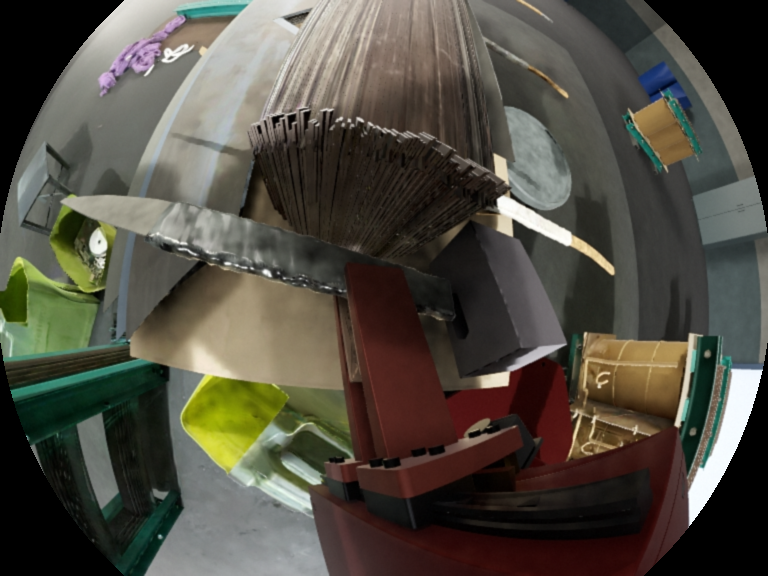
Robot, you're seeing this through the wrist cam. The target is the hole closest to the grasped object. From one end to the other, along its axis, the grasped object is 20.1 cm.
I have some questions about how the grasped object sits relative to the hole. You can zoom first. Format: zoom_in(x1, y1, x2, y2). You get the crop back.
zoom_in(270, 150, 560, 440)
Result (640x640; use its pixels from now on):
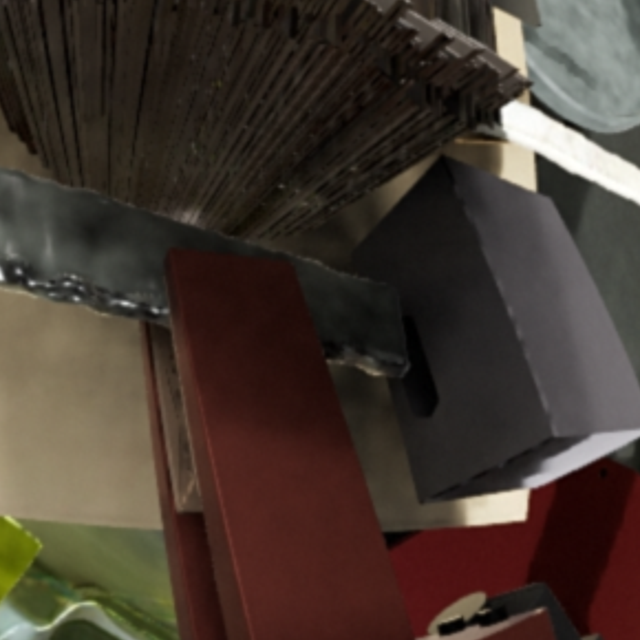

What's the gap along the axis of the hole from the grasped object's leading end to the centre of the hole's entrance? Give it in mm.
3.7 mm

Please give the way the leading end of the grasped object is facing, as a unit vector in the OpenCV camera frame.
[0.91, 0.25, 0.34]

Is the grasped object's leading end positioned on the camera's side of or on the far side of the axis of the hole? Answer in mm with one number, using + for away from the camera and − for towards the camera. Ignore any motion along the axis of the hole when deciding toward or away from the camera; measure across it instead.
1.1

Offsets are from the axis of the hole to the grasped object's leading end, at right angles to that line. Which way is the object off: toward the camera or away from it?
Away from the camera, 1.1 mm.

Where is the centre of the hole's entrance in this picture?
[412, 367]

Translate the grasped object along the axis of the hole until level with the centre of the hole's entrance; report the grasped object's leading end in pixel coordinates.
[412, 334]

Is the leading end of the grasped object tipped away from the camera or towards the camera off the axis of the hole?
Towards

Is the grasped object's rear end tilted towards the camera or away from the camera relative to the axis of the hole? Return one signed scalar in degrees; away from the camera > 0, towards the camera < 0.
6

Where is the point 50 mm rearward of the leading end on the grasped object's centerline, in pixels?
[171, 269]

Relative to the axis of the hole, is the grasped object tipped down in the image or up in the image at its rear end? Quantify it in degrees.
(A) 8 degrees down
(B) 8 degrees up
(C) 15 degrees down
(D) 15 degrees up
B

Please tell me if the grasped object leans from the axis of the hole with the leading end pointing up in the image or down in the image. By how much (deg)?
Down, 8 degrees

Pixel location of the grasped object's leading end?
[399, 332]
